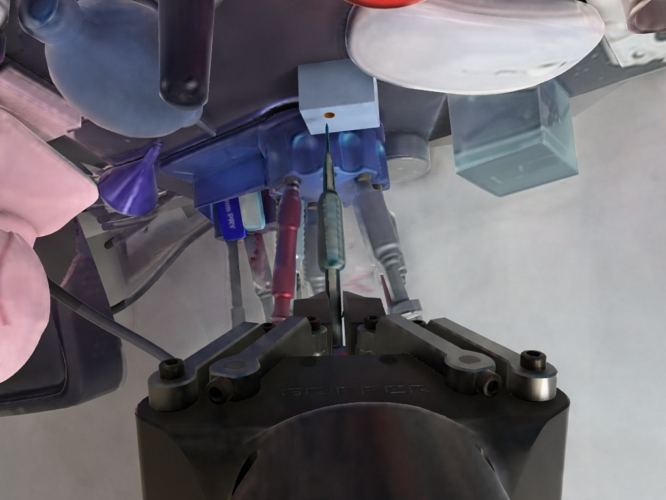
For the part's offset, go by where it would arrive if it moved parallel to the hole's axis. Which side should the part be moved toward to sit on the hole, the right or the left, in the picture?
right
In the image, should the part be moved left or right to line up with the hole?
Right
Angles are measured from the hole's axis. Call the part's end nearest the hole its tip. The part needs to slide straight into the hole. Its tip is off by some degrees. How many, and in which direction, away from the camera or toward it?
15 degrees, away from the camera.
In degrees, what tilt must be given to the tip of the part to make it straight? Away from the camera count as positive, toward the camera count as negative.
-15°
